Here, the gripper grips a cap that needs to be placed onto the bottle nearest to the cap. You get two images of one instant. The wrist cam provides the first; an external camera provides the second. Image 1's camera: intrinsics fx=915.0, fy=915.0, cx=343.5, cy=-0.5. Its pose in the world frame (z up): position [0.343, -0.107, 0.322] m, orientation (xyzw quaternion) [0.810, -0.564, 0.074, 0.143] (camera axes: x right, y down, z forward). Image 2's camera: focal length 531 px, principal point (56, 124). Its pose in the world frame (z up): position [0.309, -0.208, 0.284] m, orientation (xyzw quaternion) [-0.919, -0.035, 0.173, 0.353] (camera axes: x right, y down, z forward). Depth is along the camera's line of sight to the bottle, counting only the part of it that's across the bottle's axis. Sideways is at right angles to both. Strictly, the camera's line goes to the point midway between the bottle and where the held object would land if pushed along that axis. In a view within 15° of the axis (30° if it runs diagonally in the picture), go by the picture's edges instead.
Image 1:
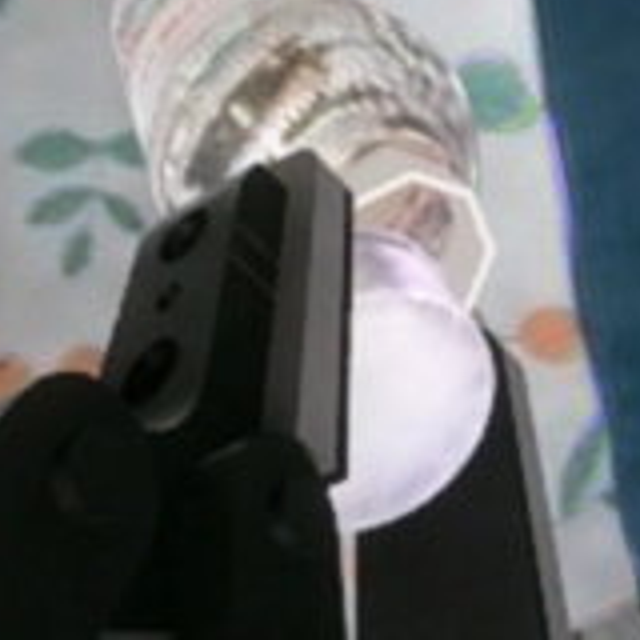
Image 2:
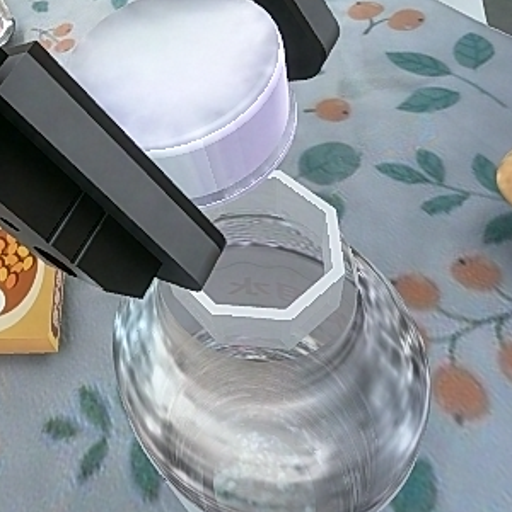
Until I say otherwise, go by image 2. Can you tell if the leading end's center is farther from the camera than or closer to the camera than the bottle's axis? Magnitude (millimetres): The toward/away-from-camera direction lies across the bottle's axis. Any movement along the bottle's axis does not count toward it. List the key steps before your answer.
Image 2: leading end at (182, 122), bottle at (248, 236)
Image 1: leading end at (332, 343), bottle at (409, 261)
Let g be the gap along the axis, d the offset away from image 2's camera, and s the offset to the right in image 2
s ≈ -6.9 mm
In image 2 it looks 16.9 mm out along the axis: 0.5 g + 0.86 d + 0.07 s = 16.9
In image 1 it looks 1.2 mm out along the axis: 0.53 g - 0.68 d - 0.52 s = 1.2
Solving: g = 12.3 mm, d = 13.1 mm
=> Farther, 13.1 mm
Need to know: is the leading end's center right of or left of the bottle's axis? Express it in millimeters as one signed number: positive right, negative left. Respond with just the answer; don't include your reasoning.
-6.9
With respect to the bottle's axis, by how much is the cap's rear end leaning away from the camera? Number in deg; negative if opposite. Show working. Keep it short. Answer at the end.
If it were straight, the cap would be seen about 43° from end-on
It's seen about 40° from end-on
Its rear end leans 43 - 40 = 3° closer to the camera, so its leading end points farther from the camera
=> -3
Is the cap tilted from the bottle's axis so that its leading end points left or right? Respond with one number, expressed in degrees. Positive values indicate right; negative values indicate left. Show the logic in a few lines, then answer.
Leading end at (182, 122)
10 mm back along its center line: (166, 78)
If it were straight, that would be at (173, 74)
The difference has a component of 7.4 px left
At about 7.46 px/mm, that's 7.4 / 7.46 = 1.0 mm
Its rear end leans asin(1.0 / 10) = 6° that way, so its leading end points right
=> 6
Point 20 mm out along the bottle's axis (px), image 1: (469, 333)
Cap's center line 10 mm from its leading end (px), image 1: (359, 398)
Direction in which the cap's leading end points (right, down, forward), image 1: [-0.31, -0.26, 0.92]
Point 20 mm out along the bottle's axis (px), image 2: (240, 151)
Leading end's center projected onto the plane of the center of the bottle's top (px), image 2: (192, 171)
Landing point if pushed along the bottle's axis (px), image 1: (307, 297)
